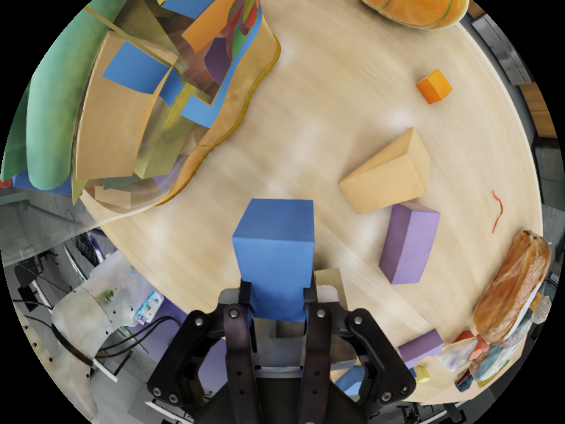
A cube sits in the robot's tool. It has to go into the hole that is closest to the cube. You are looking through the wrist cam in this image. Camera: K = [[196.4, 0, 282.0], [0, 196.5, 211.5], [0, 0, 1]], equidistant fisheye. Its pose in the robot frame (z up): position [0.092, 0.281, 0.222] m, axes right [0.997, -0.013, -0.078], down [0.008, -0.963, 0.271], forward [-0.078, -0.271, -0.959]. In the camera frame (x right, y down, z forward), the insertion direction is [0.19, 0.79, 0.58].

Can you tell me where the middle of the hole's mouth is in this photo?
(295, 312)
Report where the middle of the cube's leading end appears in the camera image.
(282, 299)
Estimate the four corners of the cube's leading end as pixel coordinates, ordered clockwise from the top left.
(262, 277), (307, 280), (305, 322), (252, 318)
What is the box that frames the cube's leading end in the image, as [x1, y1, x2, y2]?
[252, 277, 307, 322]
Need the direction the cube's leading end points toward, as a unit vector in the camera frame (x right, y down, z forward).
[0.04, 0.85, 0.52]
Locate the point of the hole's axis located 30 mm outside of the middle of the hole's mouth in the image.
(289, 295)
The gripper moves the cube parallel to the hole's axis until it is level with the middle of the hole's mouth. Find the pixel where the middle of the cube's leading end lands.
(286, 308)
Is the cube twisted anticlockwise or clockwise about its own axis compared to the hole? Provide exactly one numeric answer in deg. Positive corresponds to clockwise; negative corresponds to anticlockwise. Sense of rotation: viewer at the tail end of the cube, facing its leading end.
6
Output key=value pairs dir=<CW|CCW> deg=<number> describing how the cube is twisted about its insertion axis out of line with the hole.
dir=CW deg=6
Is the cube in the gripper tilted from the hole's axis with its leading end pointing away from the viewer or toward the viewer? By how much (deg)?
1° toward
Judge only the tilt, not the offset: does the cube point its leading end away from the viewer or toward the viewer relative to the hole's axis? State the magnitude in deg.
1° toward
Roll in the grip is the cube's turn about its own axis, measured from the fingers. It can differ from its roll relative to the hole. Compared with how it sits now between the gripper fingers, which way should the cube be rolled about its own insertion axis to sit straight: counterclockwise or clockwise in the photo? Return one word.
counterclockwise
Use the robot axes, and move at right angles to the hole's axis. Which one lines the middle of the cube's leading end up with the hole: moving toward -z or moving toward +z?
+z
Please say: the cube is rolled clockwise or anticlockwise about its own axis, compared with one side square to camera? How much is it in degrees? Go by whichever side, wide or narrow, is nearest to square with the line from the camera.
10° clockwise
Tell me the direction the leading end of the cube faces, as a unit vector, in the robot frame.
[0.00, -0.96, -0.28]
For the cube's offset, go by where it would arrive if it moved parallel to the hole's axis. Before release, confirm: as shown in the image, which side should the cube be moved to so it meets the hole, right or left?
Right
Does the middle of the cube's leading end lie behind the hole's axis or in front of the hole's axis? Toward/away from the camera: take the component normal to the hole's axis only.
behind
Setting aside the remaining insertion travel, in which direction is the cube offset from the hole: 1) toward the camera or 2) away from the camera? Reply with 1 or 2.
2
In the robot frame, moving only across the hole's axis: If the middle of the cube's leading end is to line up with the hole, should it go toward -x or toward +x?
+x
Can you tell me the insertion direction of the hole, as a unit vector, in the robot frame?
[0.16, -0.92, -0.35]
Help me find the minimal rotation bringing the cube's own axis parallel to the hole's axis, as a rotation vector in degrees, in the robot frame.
[5, -2, 9]
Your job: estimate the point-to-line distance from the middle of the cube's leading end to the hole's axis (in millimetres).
8.7
